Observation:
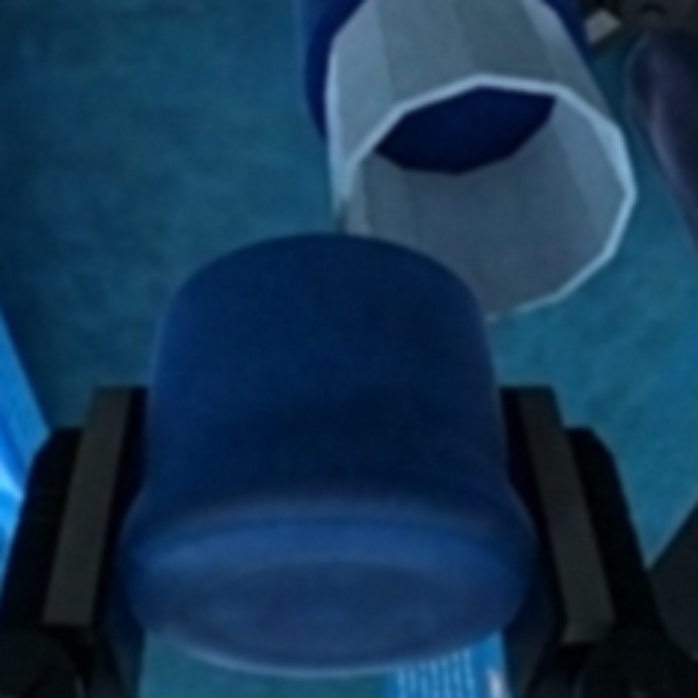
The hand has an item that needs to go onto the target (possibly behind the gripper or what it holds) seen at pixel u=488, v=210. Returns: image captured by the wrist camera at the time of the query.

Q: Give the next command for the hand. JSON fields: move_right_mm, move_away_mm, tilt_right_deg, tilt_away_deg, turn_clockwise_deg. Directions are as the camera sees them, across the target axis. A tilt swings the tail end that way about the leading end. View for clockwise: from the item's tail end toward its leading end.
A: {"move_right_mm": 24.3, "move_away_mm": -16.0, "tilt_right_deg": 1, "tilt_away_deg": -6, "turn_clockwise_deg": 0}
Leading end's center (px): (322, 353)
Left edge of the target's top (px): (335, 230)
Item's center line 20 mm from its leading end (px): (325, 479)
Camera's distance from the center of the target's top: 12.0 cm
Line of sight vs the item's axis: 51°
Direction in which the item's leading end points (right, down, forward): [0.00, -0.80, 0.61]
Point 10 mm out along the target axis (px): (501, 259)
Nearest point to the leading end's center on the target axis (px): (495, 237)
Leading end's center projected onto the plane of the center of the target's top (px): (321, 324)
